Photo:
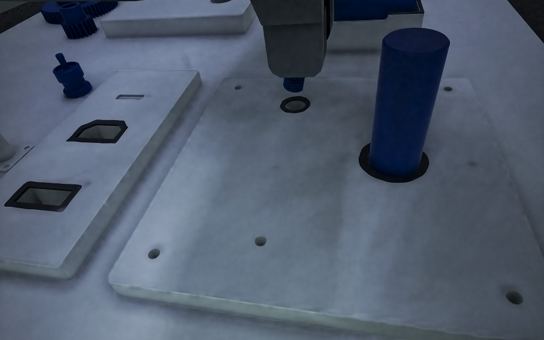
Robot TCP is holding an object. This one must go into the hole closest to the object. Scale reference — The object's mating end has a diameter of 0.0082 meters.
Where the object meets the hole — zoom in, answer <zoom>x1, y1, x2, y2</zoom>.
<zoom>230, 50, 330, 150</zoom>
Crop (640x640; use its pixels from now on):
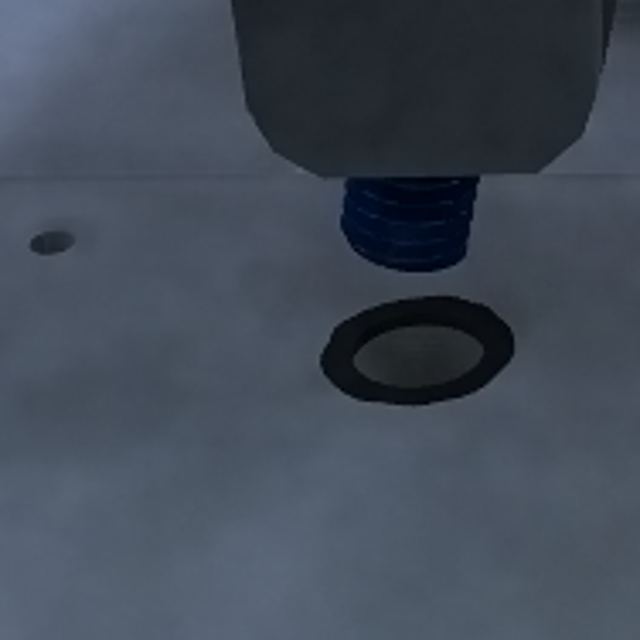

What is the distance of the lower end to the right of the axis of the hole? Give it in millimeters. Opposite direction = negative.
-0.4

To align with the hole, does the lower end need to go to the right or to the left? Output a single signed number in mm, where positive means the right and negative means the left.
0.4

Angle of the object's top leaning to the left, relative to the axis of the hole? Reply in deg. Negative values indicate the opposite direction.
-11

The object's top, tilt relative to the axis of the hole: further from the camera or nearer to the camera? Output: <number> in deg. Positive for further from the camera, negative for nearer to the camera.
-2

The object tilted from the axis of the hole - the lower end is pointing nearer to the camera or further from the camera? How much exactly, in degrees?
2° further

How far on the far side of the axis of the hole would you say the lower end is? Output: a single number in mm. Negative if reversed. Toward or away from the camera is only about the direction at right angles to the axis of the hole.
0.3
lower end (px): x=403, y=238
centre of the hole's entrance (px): x=418, y=349
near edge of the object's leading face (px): x=405, y=274
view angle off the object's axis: 59°
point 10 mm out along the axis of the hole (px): x=408, y=212
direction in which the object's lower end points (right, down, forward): [-0.09, 0.71, 0.70]

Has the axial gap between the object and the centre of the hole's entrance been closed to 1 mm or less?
no
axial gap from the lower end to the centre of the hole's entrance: 8.1 mm
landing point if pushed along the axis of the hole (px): x=411, y=347
